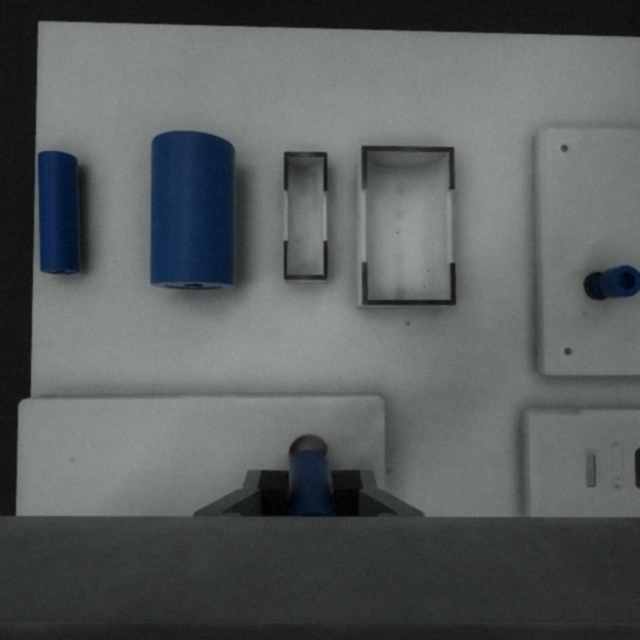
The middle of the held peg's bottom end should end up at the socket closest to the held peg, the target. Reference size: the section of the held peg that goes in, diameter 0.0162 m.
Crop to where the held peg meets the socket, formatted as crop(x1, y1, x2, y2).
crop(230, 420, 380, 570)
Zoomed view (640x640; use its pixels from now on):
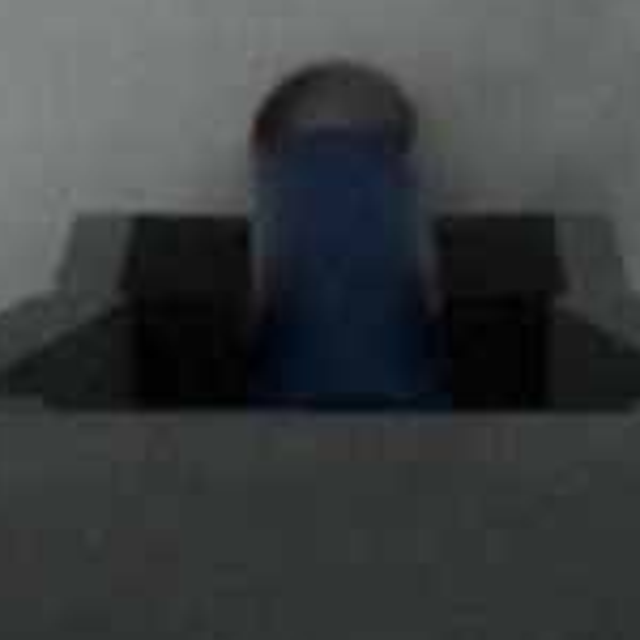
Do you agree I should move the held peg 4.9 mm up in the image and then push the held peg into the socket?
Not yet. Swing the held peg's back end 9° up in the image, pivoting on its leading end. Then make that move, and guide it straight in.
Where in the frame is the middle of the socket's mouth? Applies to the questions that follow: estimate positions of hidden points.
(337,149)
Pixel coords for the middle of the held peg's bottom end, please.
(336,205)
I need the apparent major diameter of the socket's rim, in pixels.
176
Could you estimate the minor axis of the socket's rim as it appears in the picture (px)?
171
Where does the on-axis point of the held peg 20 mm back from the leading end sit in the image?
(341,304)
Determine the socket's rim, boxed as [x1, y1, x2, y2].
[252, 62, 423, 237]
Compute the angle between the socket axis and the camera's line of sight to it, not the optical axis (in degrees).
14
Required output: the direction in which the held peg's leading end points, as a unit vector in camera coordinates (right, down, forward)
[-0.04, -0.12, 0.99]
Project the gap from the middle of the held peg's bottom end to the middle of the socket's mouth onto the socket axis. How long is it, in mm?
Hard to tell from nearly end-on: probably 0 to 15 mm. A look from the side would settle it.
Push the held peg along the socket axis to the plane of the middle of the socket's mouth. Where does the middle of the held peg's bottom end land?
(336,200)
